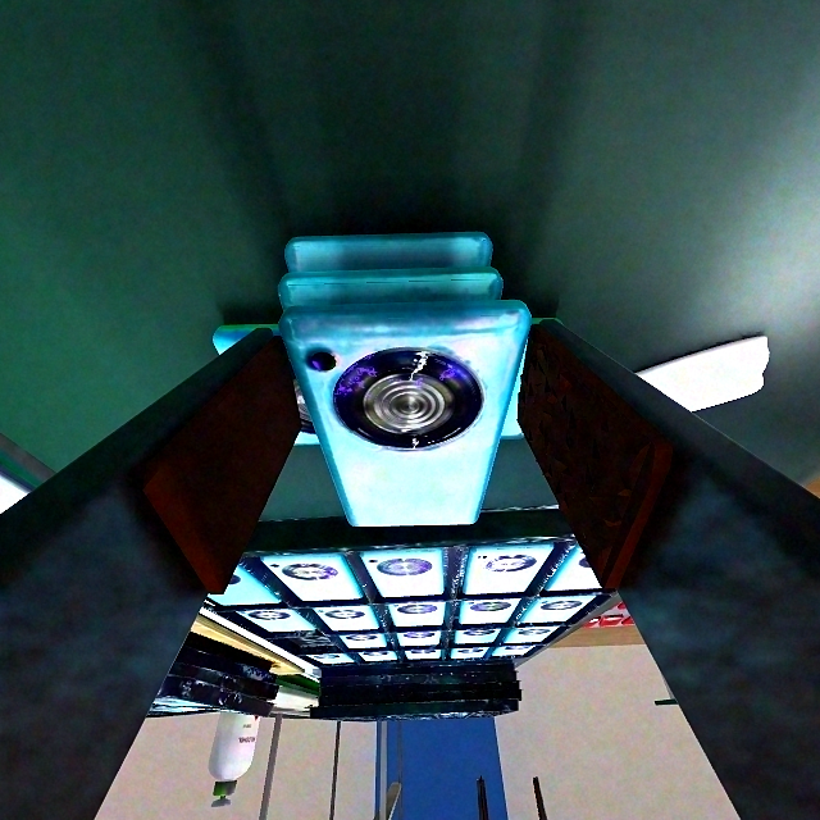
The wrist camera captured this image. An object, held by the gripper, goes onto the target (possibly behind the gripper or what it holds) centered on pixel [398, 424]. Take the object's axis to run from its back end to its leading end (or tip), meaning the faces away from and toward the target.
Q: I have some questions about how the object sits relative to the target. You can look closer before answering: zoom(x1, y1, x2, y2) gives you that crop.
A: zoom(140, 130, 600, 590)
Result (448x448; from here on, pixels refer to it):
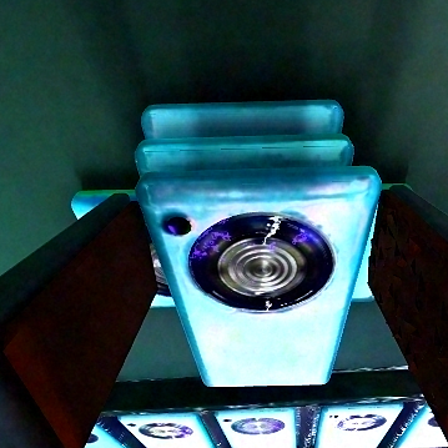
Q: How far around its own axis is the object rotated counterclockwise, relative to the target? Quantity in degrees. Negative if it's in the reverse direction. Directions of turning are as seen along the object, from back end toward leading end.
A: 0
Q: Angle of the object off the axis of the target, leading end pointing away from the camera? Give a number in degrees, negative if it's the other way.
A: 0
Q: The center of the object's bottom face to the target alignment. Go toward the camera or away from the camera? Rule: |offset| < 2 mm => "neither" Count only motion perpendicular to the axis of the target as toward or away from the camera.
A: neither
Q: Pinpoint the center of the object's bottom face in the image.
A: (263, 304)
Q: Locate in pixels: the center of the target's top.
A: (252, 287)
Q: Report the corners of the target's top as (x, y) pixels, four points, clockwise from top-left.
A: (133, 156), (354, 149), (314, 355), (198, 359)
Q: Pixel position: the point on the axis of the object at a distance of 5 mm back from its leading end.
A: (263, 316)
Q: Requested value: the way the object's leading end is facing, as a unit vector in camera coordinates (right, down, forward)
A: [-0.01, -0.75, 0.66]
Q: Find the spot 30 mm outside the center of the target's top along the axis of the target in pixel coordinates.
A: (253, 366)
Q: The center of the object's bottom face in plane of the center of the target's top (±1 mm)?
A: no
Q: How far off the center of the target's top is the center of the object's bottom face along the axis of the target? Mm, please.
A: 7.5 mm
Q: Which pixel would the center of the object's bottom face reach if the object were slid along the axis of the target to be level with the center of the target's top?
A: (262, 287)
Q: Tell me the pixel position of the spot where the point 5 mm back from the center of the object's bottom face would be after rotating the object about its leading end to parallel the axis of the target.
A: (263, 316)
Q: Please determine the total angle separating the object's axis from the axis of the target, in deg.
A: 1 degree
